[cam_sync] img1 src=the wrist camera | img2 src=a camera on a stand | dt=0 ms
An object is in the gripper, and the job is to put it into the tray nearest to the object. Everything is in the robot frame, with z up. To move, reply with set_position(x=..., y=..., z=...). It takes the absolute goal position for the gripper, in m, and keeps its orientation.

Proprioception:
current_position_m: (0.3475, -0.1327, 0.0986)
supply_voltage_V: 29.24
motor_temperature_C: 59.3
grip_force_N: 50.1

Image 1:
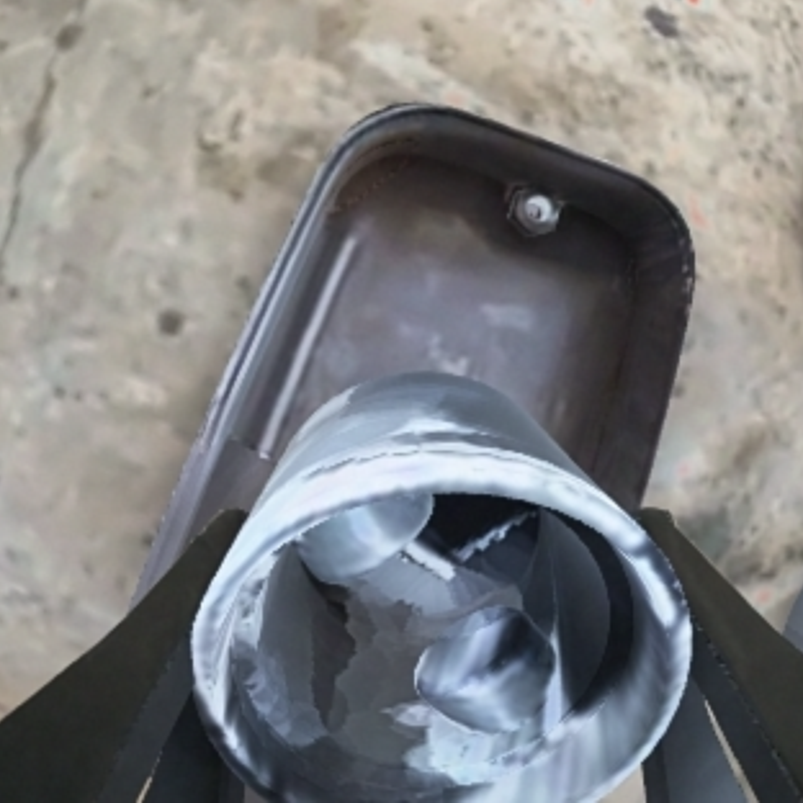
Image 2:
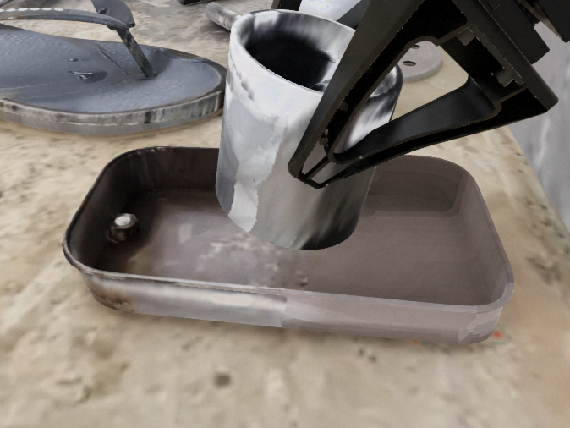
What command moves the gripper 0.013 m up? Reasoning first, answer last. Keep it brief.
Now at (0.3475, -0.1327, 0.0986)
Move by (0.0000, 0.0000, 0.0130)
x: 0.3475 + 0.0000 = 0.3475
y: -0.1327 + 0.0000 = -0.1327
z: 0.0986 + 0.0130 = 0.1116
Answer: set_position(x=0.3475, y=-0.1327, z=0.1116)
